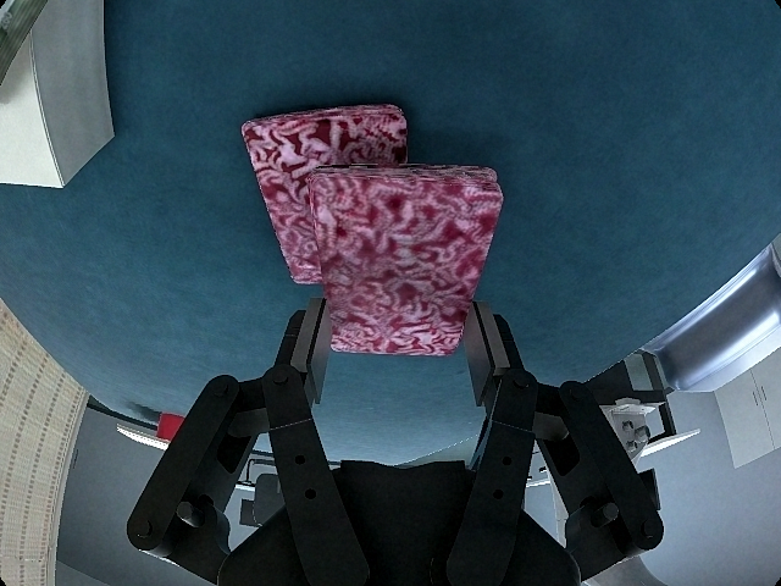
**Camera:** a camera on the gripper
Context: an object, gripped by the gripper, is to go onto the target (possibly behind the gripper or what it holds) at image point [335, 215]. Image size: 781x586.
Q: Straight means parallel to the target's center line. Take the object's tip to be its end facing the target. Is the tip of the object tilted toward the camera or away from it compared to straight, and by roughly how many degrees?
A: Away from the camera, 6.2°
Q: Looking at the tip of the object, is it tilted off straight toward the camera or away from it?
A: Away
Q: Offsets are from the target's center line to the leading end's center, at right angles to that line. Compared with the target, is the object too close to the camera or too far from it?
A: Too far
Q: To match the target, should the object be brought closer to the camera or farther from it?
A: Closer
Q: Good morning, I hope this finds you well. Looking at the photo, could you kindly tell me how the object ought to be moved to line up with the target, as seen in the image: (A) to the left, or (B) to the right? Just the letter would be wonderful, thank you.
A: A
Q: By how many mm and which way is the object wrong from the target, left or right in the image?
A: 27.2 mm right
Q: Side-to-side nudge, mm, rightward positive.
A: -27.2 mm
